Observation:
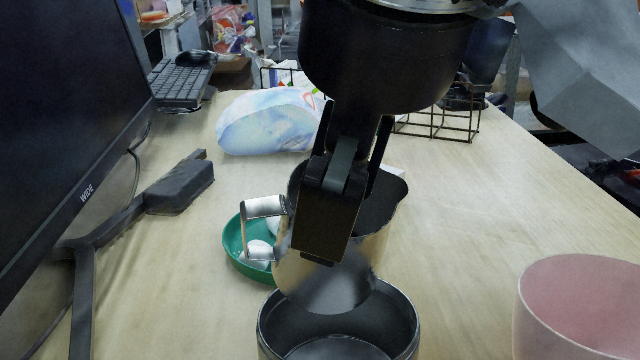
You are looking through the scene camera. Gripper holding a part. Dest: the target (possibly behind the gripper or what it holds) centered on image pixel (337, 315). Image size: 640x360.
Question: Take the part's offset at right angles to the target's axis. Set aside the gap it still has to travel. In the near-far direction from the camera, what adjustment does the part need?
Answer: Move it nearer the camera.
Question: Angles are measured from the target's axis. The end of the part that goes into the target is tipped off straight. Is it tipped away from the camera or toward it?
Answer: away
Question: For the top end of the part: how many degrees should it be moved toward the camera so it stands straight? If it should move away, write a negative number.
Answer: -25°
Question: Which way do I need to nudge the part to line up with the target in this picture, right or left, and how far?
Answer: Right, 8.8 mm
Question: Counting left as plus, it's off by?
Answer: 8.8 mm
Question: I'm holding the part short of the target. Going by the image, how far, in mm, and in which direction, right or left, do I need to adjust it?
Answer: 8.8 mm, right
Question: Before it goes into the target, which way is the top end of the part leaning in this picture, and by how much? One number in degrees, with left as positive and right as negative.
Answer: -8°
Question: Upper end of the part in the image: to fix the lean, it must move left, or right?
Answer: left
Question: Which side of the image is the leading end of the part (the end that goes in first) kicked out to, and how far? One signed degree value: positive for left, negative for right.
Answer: 8°
